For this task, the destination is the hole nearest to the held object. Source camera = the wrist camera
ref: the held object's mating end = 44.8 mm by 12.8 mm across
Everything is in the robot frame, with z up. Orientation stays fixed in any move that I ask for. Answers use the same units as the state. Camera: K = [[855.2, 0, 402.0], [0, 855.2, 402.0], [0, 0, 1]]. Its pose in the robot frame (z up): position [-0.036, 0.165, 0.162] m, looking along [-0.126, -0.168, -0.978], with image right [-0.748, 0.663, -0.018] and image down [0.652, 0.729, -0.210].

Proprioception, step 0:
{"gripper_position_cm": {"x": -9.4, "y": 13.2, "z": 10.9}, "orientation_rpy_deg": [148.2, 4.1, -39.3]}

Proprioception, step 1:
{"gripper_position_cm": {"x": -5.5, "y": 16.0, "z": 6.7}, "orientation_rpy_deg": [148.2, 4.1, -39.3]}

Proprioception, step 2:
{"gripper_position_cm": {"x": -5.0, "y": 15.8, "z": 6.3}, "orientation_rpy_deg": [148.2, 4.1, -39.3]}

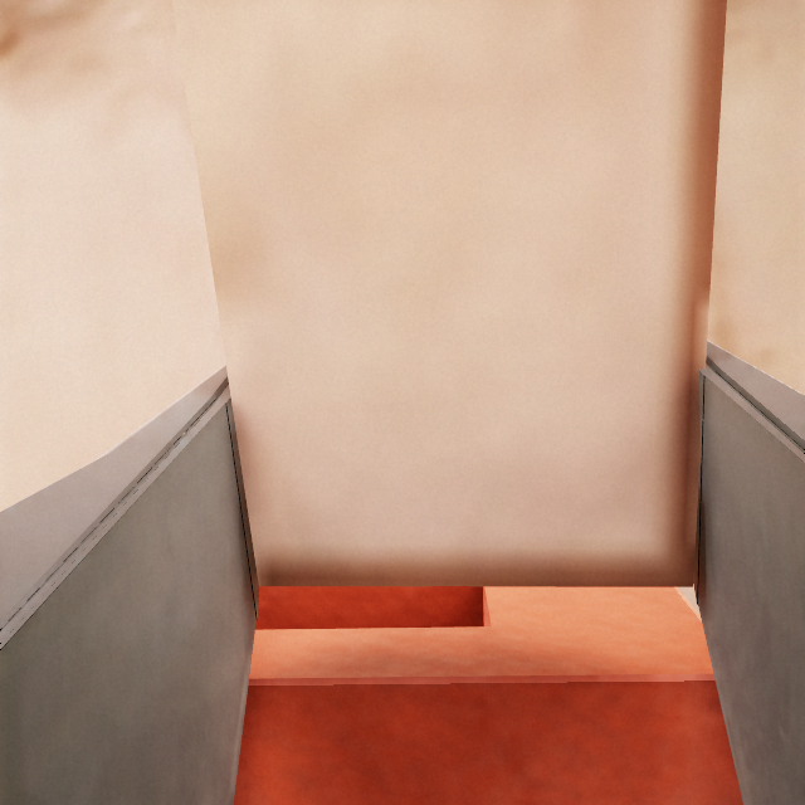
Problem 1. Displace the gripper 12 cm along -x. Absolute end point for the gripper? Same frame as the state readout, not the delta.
{"x": -17.0, "y": 15.8, "z": 6.3}

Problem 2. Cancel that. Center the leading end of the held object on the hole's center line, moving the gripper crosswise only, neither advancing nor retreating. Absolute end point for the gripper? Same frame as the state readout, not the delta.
{"x": -3.9, "y": 13.8, "z": 4.2}

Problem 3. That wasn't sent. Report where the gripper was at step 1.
{"x": -5.5, "y": 16.0, "z": 6.7}

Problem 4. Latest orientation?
[148.2, 4.1, -39.3]
